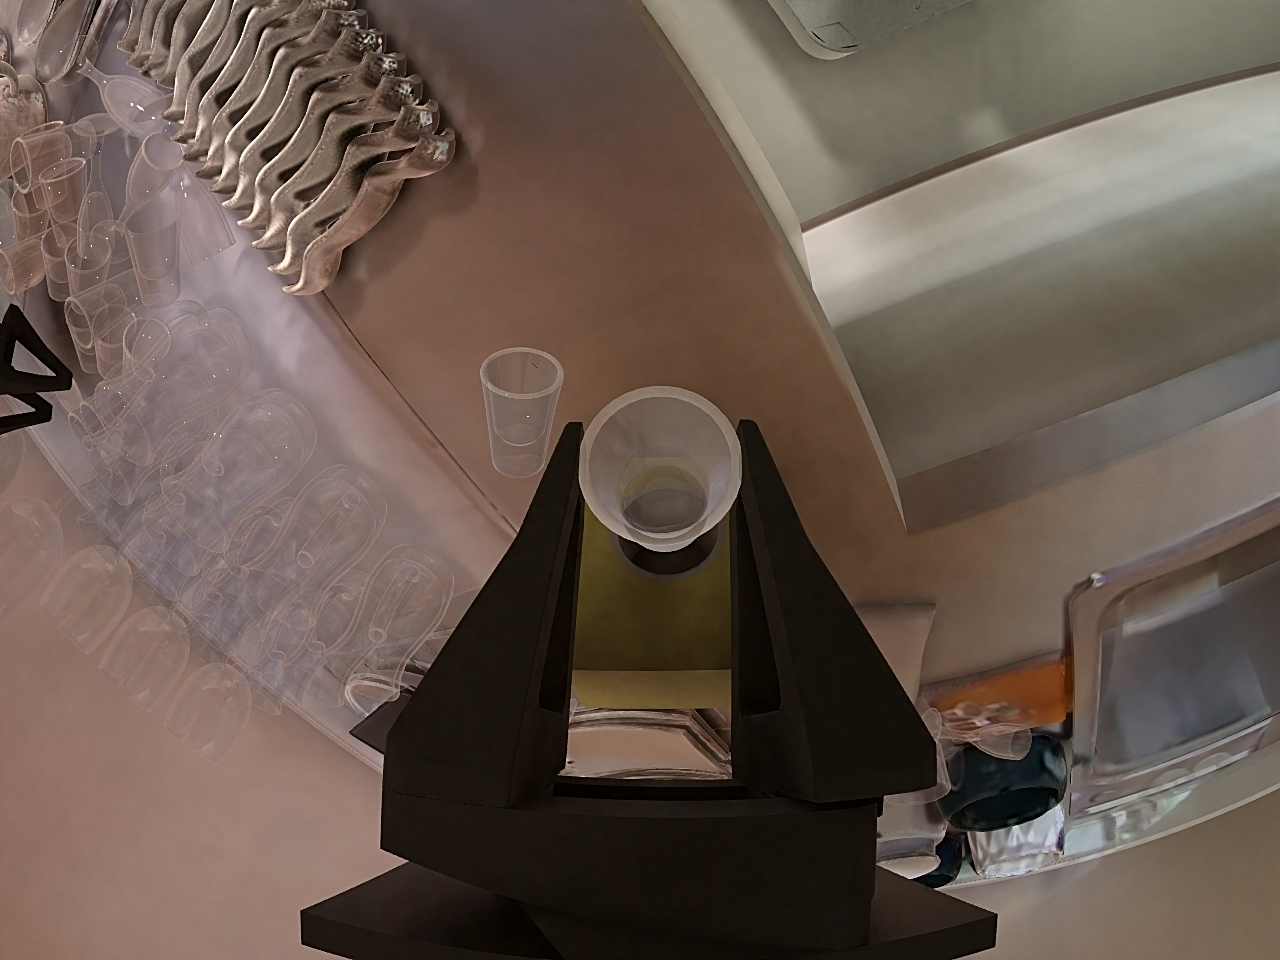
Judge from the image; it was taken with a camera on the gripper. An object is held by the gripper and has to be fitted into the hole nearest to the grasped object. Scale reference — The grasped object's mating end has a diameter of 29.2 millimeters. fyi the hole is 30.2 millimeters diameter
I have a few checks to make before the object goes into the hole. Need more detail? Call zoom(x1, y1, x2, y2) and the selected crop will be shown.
zoom(450, 320, 800, 670)
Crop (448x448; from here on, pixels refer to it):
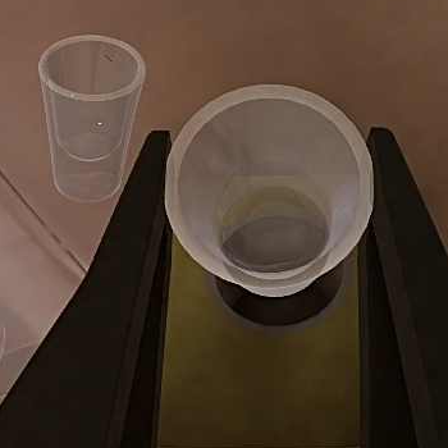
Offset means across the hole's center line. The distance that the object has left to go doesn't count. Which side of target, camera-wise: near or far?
Far.
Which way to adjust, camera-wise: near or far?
Near.
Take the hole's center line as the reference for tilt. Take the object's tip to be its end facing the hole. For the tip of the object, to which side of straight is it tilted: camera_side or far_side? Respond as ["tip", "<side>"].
["tip", "far_side"]
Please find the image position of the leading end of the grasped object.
(274, 243)
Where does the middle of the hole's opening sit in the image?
(278, 268)
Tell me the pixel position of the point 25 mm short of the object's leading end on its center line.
(272, 218)
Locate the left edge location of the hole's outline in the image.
(214, 274)
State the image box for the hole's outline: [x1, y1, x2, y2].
[214, 215, 342, 325]
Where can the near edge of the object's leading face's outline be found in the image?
(279, 297)
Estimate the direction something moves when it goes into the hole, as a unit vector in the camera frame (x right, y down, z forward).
[0.08, 0.58, 0.81]
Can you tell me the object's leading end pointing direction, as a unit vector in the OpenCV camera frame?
[0.06, 0.24, 0.97]
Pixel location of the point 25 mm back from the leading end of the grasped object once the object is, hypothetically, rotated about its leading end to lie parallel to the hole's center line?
(268, 174)
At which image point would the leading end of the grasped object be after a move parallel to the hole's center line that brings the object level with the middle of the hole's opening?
(276, 266)
